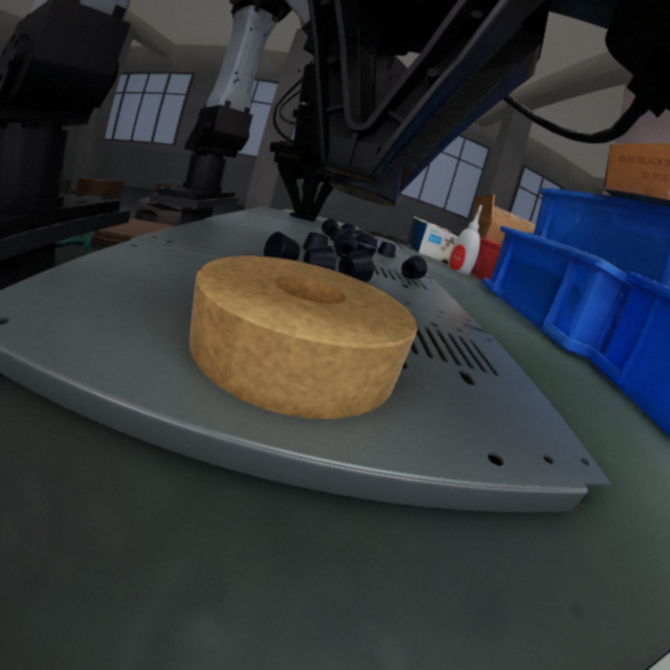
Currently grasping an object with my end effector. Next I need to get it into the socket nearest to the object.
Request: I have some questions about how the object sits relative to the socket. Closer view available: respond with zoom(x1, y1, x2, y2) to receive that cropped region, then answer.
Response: zoom(250, 180, 430, 360)
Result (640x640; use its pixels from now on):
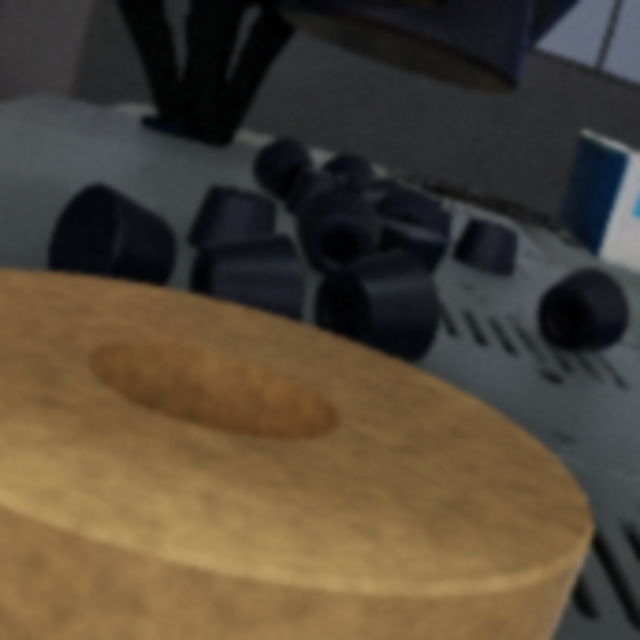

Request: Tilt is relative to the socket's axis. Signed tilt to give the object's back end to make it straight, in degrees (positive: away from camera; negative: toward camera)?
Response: -7°

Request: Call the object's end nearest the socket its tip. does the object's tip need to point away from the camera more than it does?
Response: yes

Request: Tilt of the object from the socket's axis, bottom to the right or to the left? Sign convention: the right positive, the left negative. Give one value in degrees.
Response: -3

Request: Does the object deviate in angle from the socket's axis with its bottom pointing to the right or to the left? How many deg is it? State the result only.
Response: 3° left

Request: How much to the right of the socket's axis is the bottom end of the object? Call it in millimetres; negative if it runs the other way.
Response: 6

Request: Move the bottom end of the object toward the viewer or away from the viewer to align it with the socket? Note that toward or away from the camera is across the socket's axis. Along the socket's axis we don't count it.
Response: Toward
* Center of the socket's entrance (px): (214, 387)
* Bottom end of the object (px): (397, 53)
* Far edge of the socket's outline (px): (226, 355)
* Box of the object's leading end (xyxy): [277, 10, 517, 95]
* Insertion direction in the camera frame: [-0.27, 0.88, 0.39]
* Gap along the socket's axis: 28 mm
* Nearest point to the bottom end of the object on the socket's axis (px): (312, 28)
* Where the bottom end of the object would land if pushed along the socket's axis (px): (296, 398)
